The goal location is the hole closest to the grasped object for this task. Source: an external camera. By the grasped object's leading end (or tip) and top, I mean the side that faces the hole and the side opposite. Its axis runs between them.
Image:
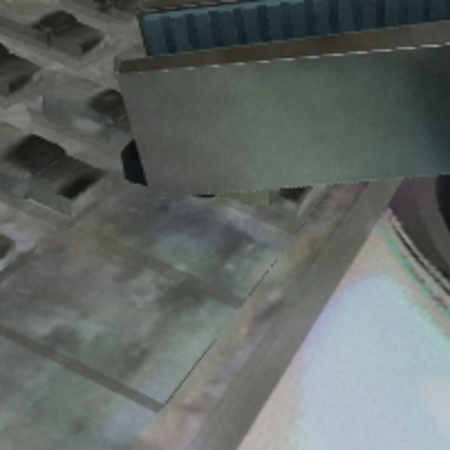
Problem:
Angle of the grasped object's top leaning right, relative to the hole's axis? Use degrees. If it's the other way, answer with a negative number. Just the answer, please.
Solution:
-10

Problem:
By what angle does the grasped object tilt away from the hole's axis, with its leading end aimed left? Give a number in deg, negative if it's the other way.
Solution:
-10

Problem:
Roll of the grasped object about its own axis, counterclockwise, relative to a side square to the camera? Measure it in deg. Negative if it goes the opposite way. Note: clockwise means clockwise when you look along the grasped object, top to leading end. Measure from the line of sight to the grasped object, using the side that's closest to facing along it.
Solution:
-27
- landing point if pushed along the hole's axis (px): (200,235)
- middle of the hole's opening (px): (191,235)

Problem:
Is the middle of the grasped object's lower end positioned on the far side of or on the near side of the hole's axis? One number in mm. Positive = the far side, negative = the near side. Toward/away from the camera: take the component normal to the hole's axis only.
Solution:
0.4
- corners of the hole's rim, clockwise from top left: (87,227), (145,180), (289,243), (246,299)

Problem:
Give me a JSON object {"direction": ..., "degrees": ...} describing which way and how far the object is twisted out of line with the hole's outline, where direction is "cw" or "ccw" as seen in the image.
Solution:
{"direction": "ccw", "degrees": 5}

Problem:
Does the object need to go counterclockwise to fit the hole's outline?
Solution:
No
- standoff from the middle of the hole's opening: 13.9 mm
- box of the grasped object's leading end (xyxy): [126, 148, 291, 211]
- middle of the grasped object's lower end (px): (208,179)
